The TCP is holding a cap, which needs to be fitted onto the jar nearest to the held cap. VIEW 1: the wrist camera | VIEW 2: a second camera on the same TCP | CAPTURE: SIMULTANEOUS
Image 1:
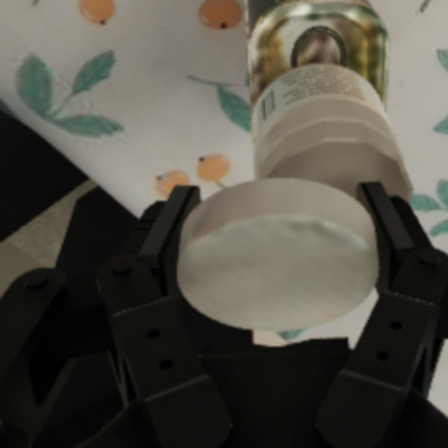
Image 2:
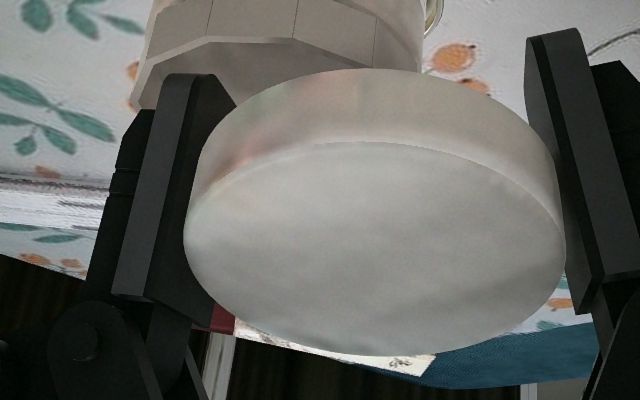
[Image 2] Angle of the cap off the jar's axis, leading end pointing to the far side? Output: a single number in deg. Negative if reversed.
12.6
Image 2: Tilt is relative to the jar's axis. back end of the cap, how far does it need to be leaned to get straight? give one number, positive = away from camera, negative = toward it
+12.6°
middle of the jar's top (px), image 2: [273, 126]
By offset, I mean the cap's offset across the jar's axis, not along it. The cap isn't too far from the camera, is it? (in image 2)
No, it isn't.
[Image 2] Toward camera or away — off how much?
5.8 mm toward the camera.
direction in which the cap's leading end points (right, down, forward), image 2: [0.09, -0.78, 0.62]
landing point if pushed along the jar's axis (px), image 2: [380, 121]
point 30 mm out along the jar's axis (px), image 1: [351, 272]
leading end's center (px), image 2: [373, 202]
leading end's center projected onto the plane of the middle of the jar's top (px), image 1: [275, 208]
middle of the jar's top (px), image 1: [336, 202]
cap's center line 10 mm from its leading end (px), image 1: [279, 271]
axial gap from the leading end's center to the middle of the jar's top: 14.9 mm
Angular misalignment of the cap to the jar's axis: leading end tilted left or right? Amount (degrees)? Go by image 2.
left, 0.3°
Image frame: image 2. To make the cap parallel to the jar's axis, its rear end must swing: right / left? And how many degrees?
left, 0.3°
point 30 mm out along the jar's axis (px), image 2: [247, 293]
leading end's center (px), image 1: [279, 241]
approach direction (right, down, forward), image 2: [0.11, -0.89, 0.43]
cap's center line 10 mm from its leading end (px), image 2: [370, 255]
